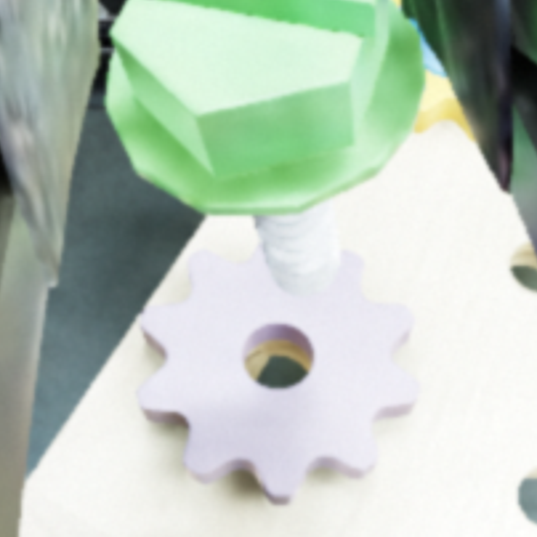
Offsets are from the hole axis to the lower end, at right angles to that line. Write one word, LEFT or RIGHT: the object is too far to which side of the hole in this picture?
RIGHT
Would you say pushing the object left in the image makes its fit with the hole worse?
No
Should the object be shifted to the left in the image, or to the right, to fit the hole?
It should be shifted to the left.
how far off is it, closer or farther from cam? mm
farther, 1.4 mm
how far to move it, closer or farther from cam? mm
closer, 1.4 mm
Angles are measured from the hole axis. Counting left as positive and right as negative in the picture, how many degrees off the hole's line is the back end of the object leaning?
7°
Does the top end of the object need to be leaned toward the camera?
No
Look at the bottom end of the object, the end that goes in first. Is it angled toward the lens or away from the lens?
away
